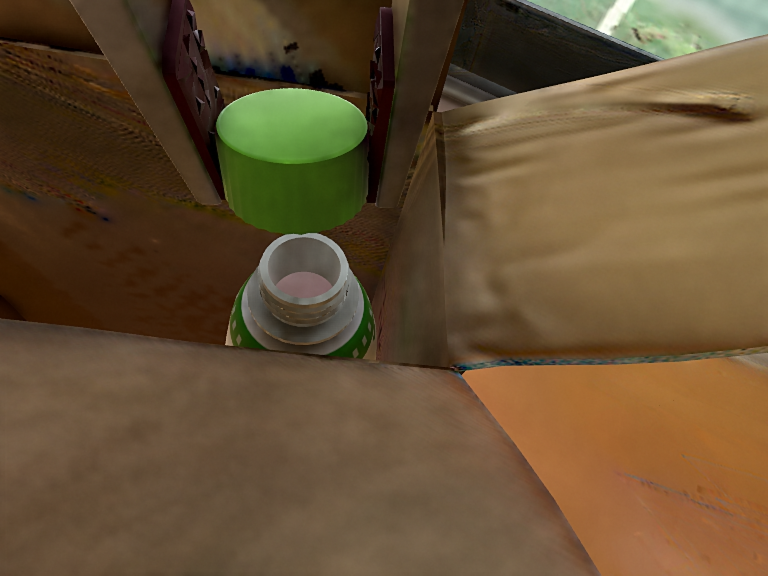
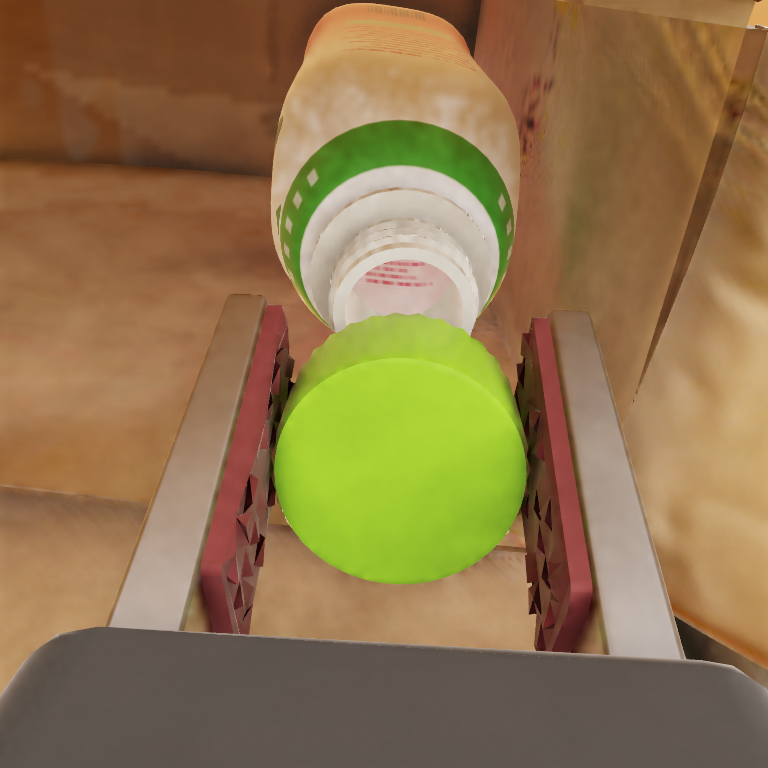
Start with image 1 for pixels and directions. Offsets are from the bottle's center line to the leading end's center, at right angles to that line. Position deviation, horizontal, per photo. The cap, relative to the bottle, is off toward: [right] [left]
Left

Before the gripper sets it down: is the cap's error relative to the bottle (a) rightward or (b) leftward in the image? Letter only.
b

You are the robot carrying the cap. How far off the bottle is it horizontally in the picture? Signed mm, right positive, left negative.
-1.8 mm

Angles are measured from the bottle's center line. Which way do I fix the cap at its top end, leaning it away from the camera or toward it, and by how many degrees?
Toward the camera, 12.2°

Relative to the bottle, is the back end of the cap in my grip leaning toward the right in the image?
No
